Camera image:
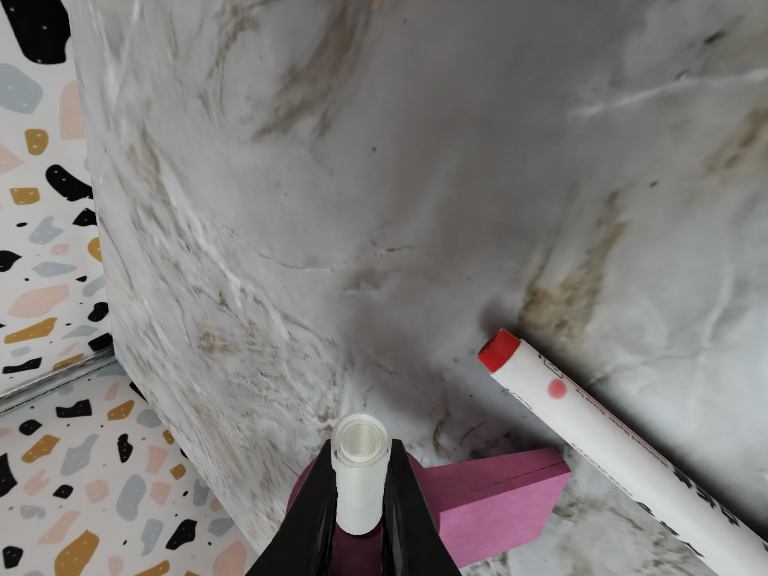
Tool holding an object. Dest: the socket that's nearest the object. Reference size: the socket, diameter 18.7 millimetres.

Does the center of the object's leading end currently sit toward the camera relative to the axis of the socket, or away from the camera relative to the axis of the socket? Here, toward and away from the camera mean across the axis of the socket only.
Toward
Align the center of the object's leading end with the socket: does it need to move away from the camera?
Yes
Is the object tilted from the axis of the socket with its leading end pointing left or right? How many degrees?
Left, 1 degree
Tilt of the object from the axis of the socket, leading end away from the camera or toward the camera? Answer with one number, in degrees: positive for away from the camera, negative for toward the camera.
6
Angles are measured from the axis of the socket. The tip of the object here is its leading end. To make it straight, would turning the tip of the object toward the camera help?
Yes
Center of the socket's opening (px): (363, 504)
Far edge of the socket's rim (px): (363, 474)
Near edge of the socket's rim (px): (364, 539)
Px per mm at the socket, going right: 3.2
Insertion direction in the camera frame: [-0.03, 0.88, 0.47]
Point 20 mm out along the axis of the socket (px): (363, 463)
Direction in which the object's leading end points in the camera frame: [-0.06, 0.83, 0.55]
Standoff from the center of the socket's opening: 2.3 mm
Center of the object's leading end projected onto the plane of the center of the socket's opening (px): (358, 509)
